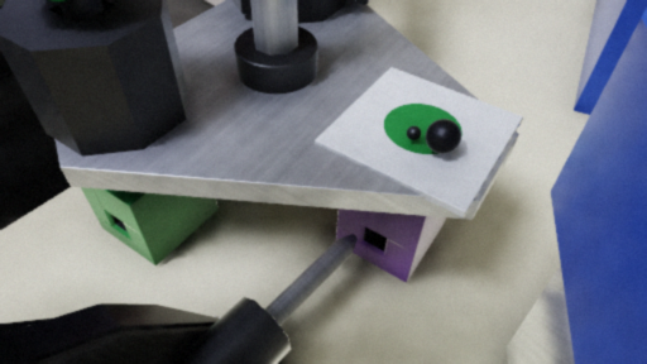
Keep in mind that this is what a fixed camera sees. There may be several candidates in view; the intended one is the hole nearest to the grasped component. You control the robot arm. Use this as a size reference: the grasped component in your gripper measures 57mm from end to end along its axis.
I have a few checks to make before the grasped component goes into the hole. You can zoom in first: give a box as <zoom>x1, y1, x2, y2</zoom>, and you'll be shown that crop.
<zoom>250, 160, 440, 350</zoom>
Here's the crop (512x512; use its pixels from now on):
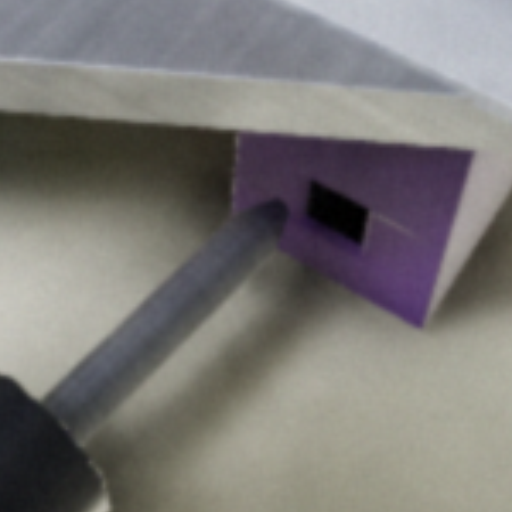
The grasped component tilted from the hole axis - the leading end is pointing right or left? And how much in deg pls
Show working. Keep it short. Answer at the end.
Leading end at [282, 205]
30 mm back along its center line: [41, 442]
If it were straight, that would be at [78, 462]
The difference has a component of 43.2 px left
At about 12.8 px/mm, that's 43.2 / 12.8 = 3.4 mm
Its rear end leans asin(3.4 / 30) = 7° that way, so its leading end points right
Answer: Right, 7°
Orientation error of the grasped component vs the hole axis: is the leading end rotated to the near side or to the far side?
Near side
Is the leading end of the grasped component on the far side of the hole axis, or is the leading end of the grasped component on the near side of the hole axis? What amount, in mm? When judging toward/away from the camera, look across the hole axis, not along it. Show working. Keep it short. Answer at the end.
Leading end at [282, 205], hole at [333, 215]
Gap along the axis ≈ 3.8 mm
Pushed straight in, it lands at [304, 177]
Its miss has a component of 11.9 px to the near side
Scale that way ≈ 5.95 px/mm
Offset = 11.9 / 5.95 = 2.0 mm
Answer: Near side, 2.0 mm
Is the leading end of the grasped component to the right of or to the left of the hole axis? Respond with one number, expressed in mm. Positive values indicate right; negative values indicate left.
-4.3
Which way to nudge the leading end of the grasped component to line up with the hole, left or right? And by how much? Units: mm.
Right, 4.3 mm
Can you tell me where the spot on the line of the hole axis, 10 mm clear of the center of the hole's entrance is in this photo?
[277, 290]
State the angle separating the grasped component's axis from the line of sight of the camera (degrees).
64°
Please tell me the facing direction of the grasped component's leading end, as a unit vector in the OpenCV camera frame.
[0.68, -0.58, 0.46]
